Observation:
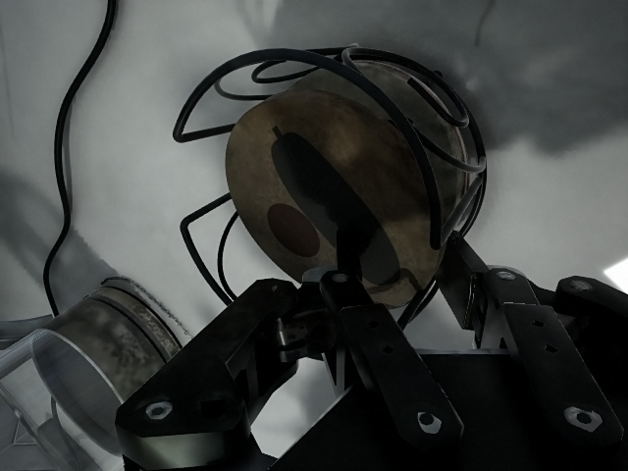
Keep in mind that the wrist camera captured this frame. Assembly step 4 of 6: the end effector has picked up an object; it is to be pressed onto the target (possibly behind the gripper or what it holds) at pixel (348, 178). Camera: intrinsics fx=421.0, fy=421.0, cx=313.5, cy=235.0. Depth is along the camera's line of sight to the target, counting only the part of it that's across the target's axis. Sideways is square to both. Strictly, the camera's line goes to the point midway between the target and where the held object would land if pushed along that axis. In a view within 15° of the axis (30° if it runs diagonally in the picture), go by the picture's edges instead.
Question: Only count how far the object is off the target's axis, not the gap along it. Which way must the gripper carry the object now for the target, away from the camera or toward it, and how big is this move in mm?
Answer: Away from the camera, 1.3 mm.
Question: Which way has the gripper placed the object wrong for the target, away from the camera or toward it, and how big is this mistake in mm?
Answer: Toward the camera, 1.3 mm.
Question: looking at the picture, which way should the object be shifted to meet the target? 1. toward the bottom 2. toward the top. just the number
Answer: 2
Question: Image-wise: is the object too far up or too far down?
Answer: Too far down
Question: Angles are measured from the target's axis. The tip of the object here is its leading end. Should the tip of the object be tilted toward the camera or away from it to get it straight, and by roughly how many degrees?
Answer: Away from the camera, 11.5°
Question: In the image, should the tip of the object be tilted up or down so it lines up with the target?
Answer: down
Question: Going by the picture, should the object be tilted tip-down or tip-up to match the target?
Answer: tip-down
